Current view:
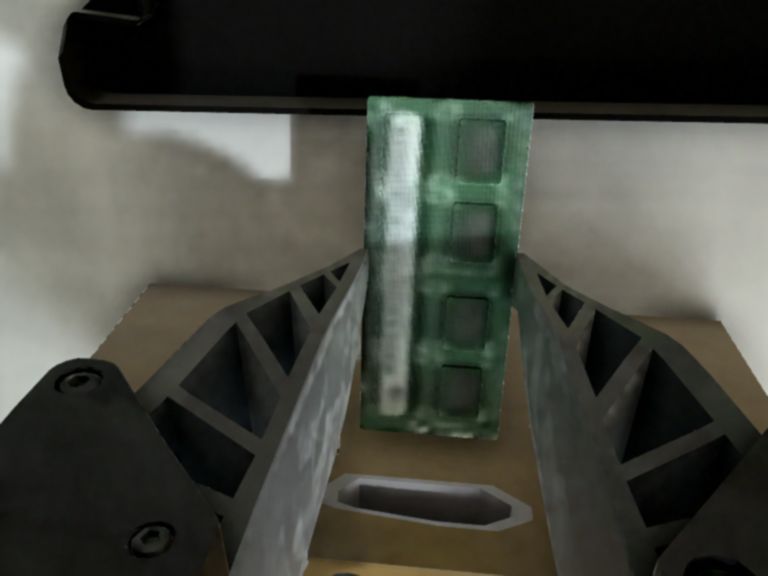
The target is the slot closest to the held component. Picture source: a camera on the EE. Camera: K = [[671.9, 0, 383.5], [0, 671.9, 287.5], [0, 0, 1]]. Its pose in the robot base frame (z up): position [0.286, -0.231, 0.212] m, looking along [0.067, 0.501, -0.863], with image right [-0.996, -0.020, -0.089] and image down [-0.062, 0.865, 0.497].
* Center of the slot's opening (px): (423, 501)
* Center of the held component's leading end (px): (428, 433)
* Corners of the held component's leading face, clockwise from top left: (360, 427), (496, 438), (497, 440), (359, 429)
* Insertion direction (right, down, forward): [-0.02, 0.87, 0.50]
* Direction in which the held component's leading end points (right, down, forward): [-0.03, 0.93, 0.36]
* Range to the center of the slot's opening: 13.8 cm
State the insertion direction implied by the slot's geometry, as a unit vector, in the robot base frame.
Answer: [0.00, 1.00, 0.00]
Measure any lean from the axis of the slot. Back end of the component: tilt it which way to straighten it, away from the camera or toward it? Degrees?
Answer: Toward the camera, 9°
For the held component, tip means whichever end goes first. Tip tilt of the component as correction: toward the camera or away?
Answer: As correction, the tip should be tilted 9° away from the camera.
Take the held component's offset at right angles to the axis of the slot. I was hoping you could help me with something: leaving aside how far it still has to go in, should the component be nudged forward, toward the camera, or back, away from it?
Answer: forward
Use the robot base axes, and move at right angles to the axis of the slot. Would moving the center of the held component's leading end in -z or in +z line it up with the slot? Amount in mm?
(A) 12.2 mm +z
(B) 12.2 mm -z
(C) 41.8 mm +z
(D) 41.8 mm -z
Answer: A
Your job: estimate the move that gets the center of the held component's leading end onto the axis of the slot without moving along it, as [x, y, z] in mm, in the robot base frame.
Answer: [0.1, 0.0, 12.2]
